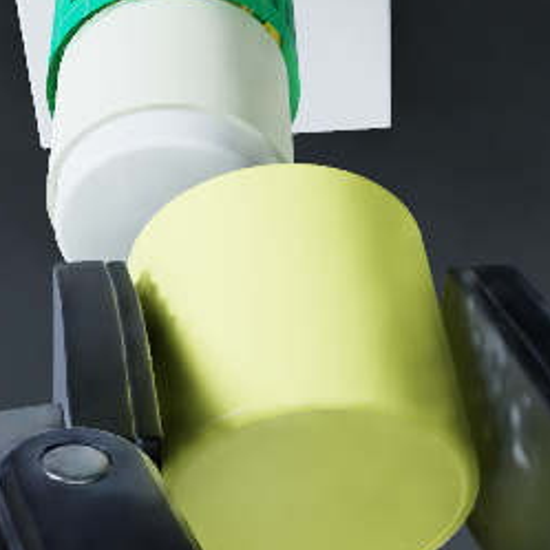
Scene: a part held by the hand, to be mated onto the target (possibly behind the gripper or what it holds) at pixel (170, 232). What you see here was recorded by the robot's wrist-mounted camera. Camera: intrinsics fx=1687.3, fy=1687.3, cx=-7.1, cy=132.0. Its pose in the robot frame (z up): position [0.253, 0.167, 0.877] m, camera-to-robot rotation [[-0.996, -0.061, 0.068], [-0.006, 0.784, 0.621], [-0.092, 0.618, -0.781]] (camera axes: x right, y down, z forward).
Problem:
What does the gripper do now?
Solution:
Swing the part's rear end 5 degrees left and 5 degrees closer to the camera, pivoting on its leading end. Move the part 10.7 mm left. Then slide it straight on.
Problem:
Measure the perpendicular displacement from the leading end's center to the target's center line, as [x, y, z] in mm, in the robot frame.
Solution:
[10.7, 0.8, 0.0]
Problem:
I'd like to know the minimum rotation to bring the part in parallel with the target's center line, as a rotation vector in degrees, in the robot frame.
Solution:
[4, 5, 0]
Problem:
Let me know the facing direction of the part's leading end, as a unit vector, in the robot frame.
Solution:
[0.09, -0.07, -0.99]
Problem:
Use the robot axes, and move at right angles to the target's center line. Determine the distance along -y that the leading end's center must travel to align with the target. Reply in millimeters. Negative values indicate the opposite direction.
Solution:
-0.8
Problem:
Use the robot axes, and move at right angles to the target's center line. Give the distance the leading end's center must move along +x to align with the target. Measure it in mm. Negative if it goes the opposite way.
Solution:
10.7
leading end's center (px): (273, 269)
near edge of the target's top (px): (165, 140)
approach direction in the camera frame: [0.09, -0.62, 0.78]
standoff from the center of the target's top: 5.6 mm
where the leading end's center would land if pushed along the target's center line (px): (271, 232)
